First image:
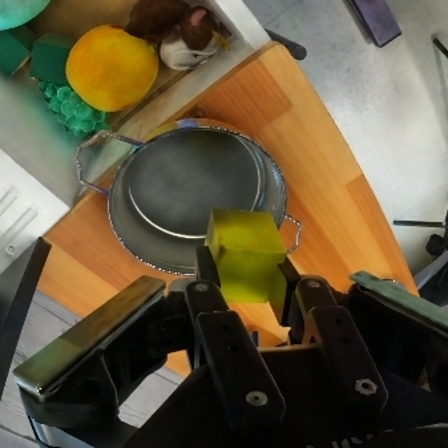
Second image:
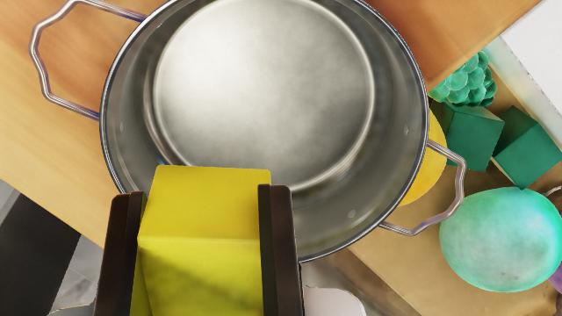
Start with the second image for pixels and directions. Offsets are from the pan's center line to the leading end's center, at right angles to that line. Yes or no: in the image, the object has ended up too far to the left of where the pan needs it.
Yes

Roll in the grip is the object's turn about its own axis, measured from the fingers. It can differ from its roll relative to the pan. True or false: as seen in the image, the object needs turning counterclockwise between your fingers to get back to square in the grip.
True

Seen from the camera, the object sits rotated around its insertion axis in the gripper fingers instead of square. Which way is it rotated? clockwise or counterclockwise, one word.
clockwise

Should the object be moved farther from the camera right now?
No

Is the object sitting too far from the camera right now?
Yes

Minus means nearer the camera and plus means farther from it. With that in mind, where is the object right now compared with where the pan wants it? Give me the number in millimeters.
+7.2 mm
